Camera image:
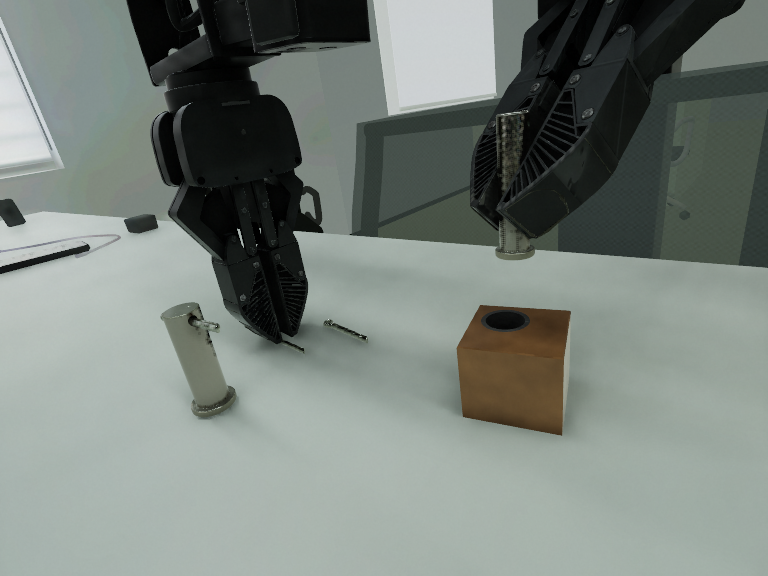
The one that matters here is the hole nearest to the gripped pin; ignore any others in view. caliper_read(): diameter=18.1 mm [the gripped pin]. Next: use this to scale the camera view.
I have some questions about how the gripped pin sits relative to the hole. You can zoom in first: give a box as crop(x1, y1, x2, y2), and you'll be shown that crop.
crop(400, 90, 690, 380)
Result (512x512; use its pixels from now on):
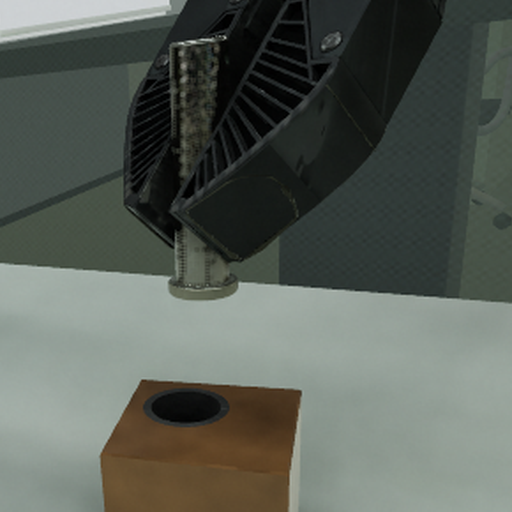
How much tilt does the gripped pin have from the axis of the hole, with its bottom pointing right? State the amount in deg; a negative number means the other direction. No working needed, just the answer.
-0.6
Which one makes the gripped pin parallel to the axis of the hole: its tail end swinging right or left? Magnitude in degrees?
Left, 0.6°
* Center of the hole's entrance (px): (185, 406)
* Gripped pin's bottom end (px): (202, 291)
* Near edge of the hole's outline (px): (185, 423)
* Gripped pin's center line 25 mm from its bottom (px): (201, 199)
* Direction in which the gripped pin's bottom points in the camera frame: [0.13, 0.93, 0.35]
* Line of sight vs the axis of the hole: 61.9°
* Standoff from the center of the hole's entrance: 35.1 mm
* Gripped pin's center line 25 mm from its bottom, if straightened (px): (200, 200)
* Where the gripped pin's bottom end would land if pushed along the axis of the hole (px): (205, 406)
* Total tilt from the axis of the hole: 2.2°
